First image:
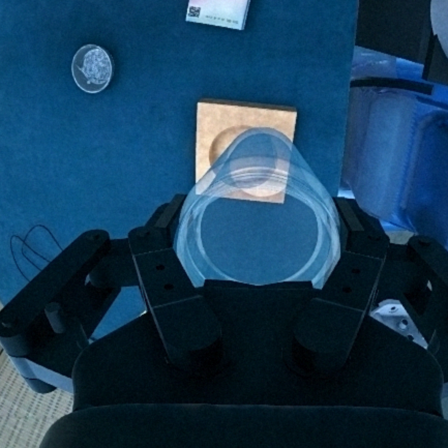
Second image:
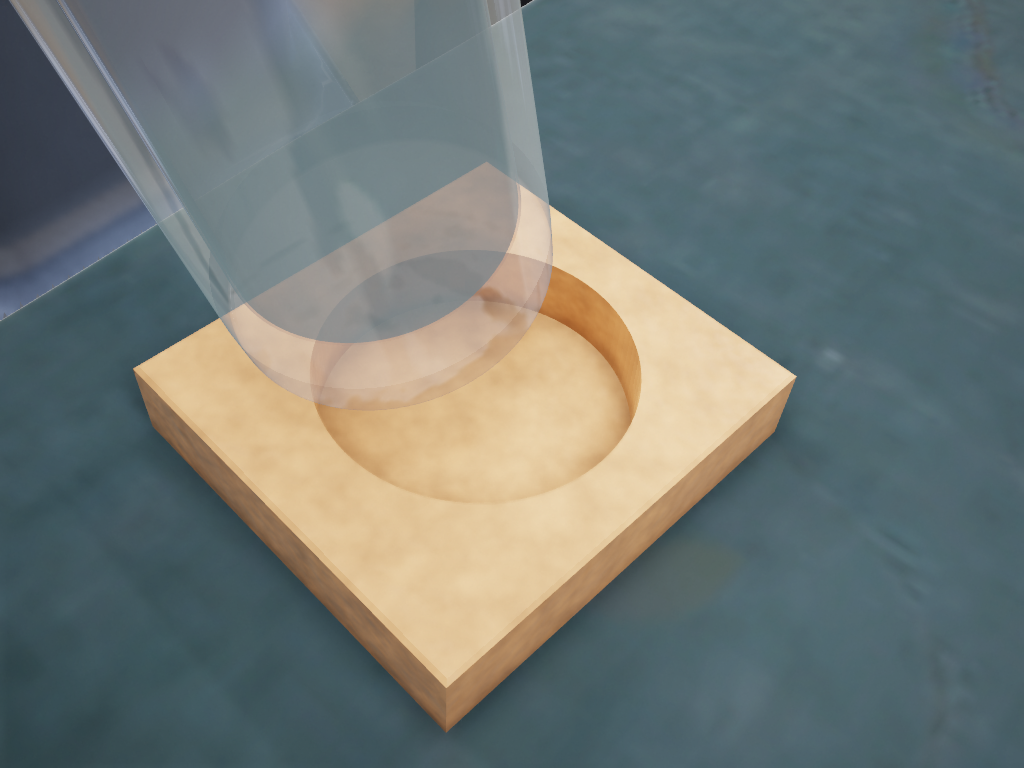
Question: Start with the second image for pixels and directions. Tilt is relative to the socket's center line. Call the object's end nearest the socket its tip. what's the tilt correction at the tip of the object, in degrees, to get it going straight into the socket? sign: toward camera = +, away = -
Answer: +10°
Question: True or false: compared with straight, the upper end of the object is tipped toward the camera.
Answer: True
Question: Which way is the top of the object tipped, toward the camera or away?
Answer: toward
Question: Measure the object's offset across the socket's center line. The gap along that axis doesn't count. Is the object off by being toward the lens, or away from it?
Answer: Away from the lens, 9.9 mm.
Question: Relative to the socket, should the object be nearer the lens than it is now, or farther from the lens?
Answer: Nearer
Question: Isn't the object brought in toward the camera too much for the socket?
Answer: No
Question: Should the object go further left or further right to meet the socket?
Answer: right
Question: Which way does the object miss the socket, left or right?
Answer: left
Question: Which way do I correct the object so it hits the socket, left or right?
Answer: right
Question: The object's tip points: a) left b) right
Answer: b
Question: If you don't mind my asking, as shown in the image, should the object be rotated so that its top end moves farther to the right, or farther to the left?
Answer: Its top end should move 10° farther to the right.
